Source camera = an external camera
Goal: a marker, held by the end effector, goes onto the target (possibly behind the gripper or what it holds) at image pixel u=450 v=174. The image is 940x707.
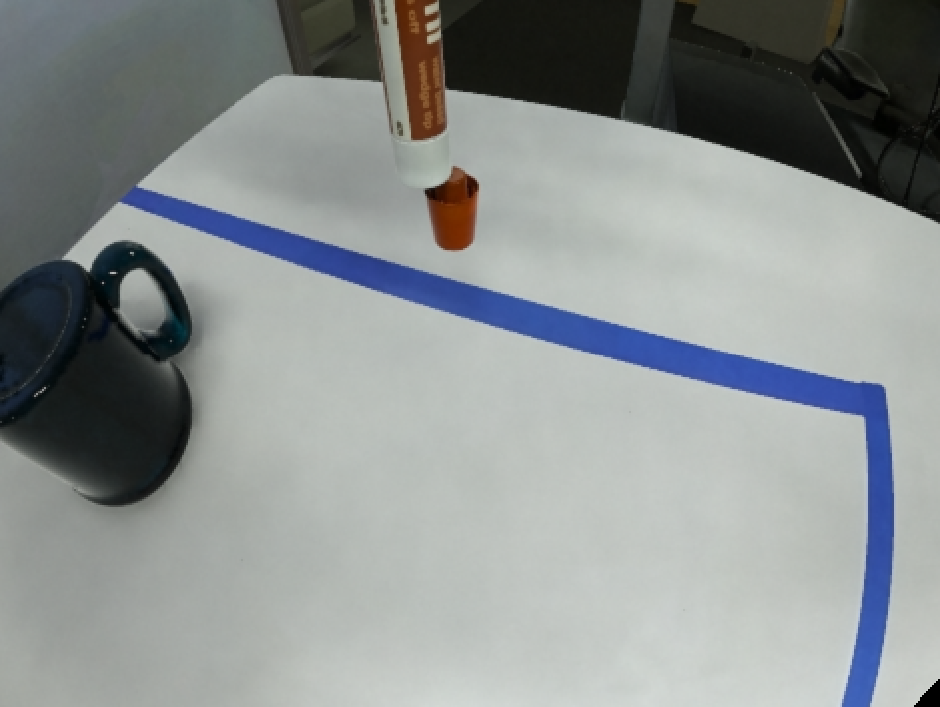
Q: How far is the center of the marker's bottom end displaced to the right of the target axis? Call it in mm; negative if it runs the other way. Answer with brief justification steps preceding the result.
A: Bottom at [424, 172], target at [450, 174]
Gap along the axis ≈ 2.4 mm
Pushed straight on, it lands at [425, 178]
Its miss has a component of 26.0 px to the left
Scale that way ≈ 3.11 px/mm
Offset = 26.0 / 3.11 = 8.4 mm
So: -8.4
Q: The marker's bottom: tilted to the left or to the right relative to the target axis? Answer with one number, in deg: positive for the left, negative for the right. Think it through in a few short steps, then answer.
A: Bottom at [424, 172]
50 mm back along its center line: [406, 19]
If it were straight, that would be at [410, 19]
The difference has a component of 3.5 px to the left
At about 3.87 px/mm, that's 3.5 / 3.87 = 0.9 mm
Its upper end leans asin(0.9 / 50) = 1° that way, so its bottom points to the right
So: -1
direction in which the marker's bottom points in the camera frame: [0.07, 0.71, 0.70]
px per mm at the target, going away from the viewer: 1.8
